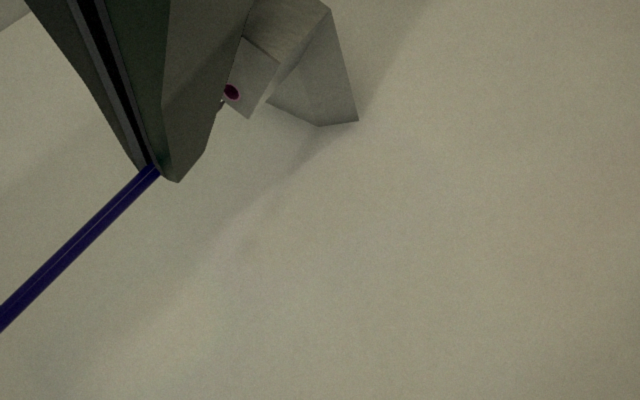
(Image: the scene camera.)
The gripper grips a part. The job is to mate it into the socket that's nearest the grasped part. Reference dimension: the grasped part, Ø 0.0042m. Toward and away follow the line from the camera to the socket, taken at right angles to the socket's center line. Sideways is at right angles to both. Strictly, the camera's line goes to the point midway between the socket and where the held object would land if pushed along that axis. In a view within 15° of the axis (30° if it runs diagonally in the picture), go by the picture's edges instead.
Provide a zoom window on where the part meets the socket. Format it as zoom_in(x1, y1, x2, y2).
zoom_in(200, 30, 300, 130)
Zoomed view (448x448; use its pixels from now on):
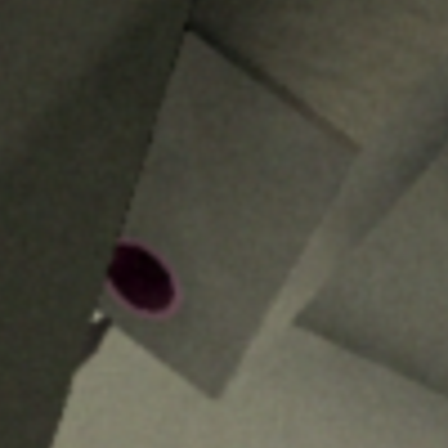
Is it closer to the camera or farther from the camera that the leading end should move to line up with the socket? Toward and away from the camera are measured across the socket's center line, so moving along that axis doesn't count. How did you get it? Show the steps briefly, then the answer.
Leading end at [107, 320], socket at [139, 278]
Gap along the axis ≈ 9.5 mm
Pushed straight in, it lands at [192, 232]
Its miss has a component of 69.9 px closer to the camera
Scale that way ≈ 10.68 px/mm
Offset = 69.9 / 10.68 = 6.5 mm
Answer: farther
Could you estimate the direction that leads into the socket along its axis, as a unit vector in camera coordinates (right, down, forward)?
[0.46, -0.64, 0.62]
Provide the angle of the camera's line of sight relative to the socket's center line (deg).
50 degrees
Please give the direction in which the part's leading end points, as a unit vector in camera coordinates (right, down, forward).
[0.49, -0.63, 0.60]
